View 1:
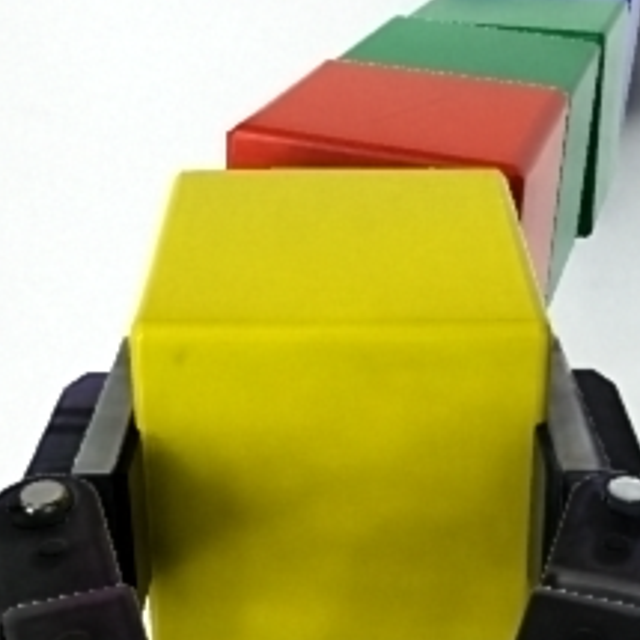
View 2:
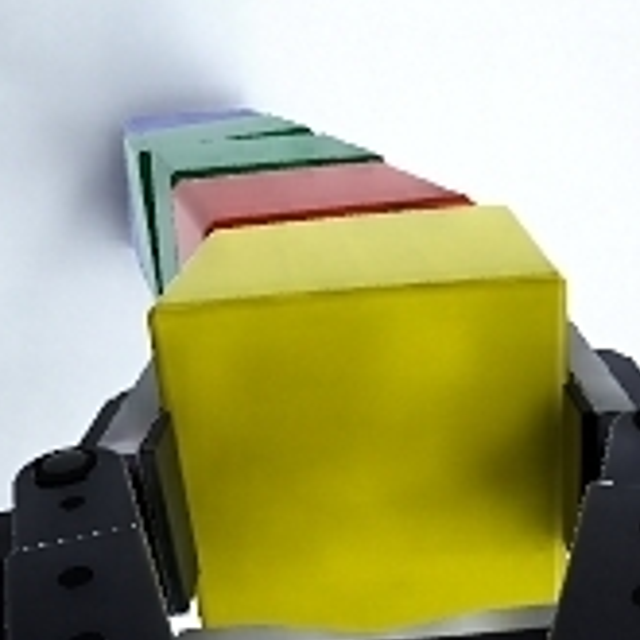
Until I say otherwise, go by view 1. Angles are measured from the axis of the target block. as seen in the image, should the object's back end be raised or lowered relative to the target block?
it should be raised.

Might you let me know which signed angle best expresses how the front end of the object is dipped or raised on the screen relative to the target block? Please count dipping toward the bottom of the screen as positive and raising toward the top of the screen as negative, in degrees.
-3°

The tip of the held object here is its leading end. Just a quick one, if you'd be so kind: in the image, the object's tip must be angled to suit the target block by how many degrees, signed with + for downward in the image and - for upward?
+3°

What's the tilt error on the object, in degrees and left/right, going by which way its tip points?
17° left

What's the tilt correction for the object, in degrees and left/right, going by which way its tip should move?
17° right

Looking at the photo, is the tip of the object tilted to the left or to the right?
To the left.

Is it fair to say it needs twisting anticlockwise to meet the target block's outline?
No

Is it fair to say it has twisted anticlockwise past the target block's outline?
Yes
